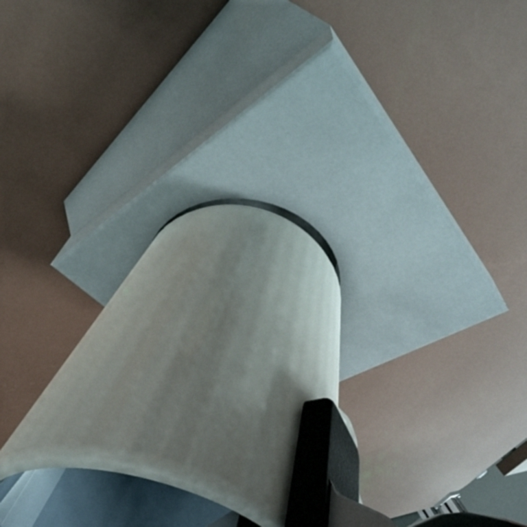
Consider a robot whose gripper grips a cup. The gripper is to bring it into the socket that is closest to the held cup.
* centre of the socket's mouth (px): [242, 284]
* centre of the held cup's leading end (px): [241, 288]
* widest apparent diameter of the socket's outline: 196 px
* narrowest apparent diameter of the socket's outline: 150 px
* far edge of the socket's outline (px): [231, 348]
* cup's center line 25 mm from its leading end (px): [227, 331]
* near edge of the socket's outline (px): [255, 199]
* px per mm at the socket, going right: 2.4
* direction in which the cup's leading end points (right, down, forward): [0.17, -0.56, 0.81]
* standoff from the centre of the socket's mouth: 4.3 mm
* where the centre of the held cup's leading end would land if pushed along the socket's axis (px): [242, 282]

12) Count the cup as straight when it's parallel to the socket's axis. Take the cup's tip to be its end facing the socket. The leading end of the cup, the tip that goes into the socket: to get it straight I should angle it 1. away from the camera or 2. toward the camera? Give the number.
2

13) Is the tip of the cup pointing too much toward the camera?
No

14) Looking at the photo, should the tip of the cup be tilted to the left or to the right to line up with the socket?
To the left.

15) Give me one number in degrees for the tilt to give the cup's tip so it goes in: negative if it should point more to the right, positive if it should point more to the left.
+6°

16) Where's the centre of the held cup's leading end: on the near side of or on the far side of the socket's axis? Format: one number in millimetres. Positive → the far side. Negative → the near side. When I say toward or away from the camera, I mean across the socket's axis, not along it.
-1.0
